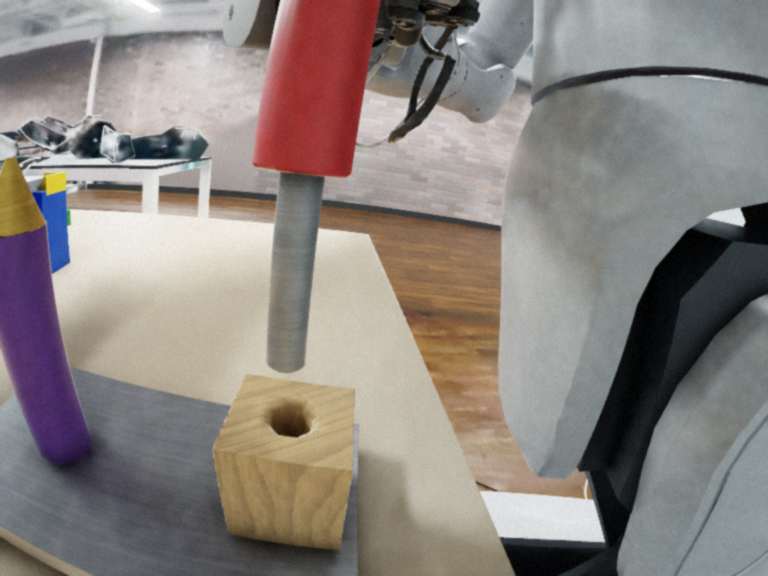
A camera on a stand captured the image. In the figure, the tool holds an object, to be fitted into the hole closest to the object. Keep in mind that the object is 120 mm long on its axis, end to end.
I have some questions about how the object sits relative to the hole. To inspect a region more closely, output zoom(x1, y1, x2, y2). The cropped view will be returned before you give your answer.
zoom(130, 220, 410, 500)
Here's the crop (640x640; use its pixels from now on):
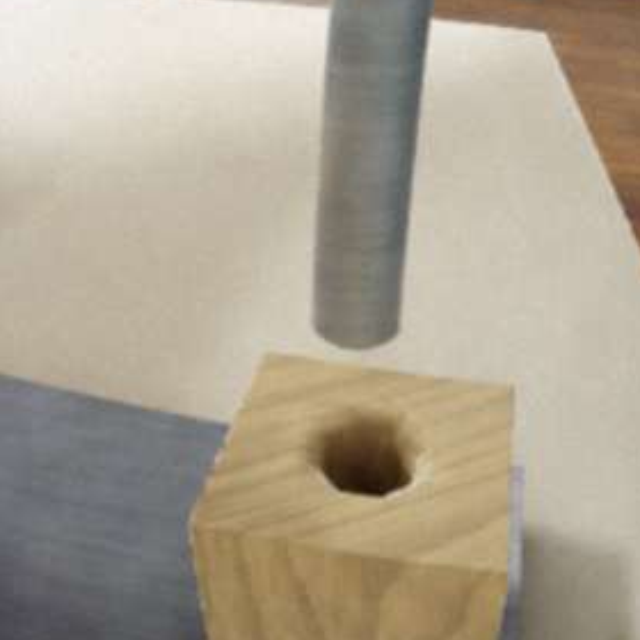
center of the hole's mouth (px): [368, 449]
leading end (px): [355, 329]
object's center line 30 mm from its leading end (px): [380, 12]
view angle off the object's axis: 60°
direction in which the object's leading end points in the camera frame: [-0.15, 0.94, 0.29]
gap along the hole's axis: 14.9 mm
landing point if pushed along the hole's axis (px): [351, 448]
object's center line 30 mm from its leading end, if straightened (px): [377, 15]
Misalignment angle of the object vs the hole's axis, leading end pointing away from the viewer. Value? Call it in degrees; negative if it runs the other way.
-3
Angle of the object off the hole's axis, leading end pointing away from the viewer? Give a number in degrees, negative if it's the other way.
-3
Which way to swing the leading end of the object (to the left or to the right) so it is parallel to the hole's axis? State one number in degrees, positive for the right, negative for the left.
0
